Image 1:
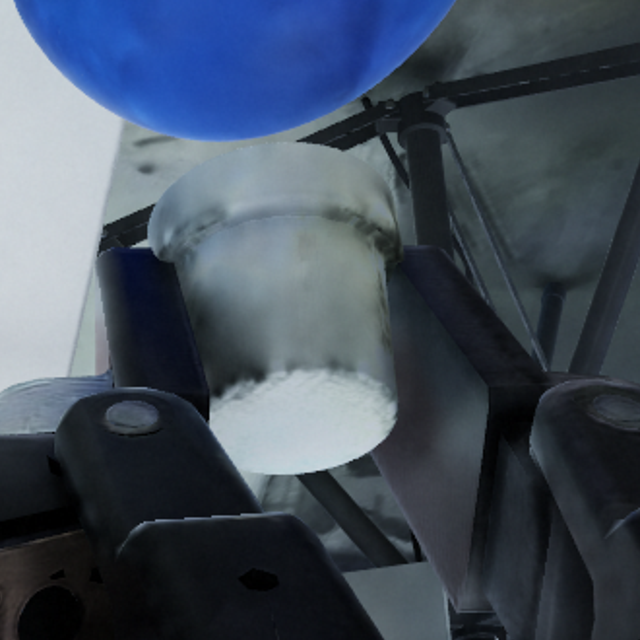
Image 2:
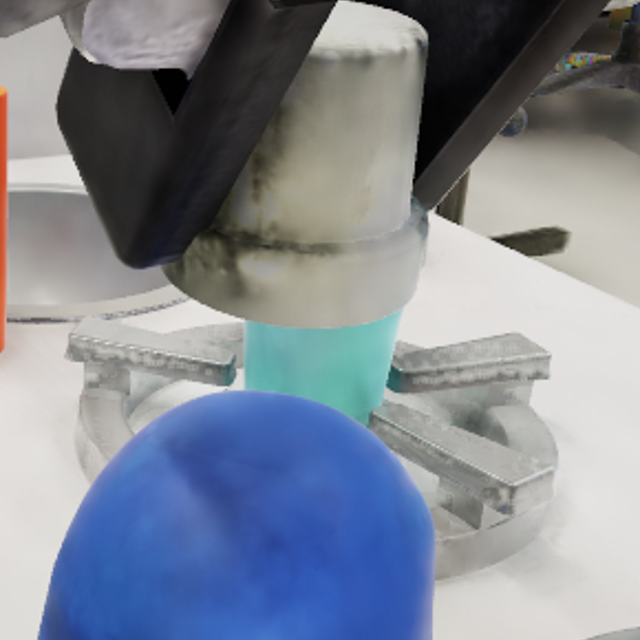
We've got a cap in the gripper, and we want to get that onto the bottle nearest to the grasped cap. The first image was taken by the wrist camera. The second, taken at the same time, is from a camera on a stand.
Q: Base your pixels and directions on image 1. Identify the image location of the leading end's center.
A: (269, 222)

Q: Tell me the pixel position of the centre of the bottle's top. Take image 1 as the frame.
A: (265, 95)

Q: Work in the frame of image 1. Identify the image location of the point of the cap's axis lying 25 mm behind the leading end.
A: (296, 428)

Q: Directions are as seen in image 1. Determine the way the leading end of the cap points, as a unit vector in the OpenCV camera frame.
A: [-0.01, -0.83, 0.55]

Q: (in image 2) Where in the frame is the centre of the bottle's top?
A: (256, 419)

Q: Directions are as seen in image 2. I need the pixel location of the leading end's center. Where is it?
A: (285, 268)

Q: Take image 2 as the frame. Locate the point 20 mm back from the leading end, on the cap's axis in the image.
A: (311, 73)

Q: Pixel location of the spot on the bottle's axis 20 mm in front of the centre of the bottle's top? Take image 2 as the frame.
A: (273, 241)

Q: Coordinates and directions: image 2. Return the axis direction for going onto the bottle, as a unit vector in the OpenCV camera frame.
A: [-0.02, 0.92, 0.38]

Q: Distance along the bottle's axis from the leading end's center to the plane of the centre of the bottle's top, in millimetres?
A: 17.6 mm

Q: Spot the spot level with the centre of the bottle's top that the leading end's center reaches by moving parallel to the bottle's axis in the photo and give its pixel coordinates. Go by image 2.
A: (269, 424)

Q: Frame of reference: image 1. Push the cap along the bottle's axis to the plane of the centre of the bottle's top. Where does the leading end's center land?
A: (261, 87)

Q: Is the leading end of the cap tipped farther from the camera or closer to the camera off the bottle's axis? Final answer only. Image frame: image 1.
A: farther

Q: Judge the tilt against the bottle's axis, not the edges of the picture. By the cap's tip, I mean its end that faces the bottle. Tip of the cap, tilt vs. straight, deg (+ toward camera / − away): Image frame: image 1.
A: -4.9°

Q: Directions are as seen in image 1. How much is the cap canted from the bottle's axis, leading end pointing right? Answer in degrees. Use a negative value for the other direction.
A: -3.0

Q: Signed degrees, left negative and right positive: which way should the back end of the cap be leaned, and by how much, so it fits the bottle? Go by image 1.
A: -3.0°

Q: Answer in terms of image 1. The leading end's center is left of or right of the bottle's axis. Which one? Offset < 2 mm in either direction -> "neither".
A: neither

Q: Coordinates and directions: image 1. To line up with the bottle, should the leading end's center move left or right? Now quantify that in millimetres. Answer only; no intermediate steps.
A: right, 0.3 mm

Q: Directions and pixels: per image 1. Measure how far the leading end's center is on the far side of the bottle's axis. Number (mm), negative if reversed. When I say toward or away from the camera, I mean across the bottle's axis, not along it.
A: -1.6

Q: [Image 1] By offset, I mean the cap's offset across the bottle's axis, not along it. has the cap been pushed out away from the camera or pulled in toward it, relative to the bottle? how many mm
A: pulled in toward the camera, 1.6 mm

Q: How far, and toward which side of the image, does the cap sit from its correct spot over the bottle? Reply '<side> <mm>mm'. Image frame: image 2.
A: right 1.4mm
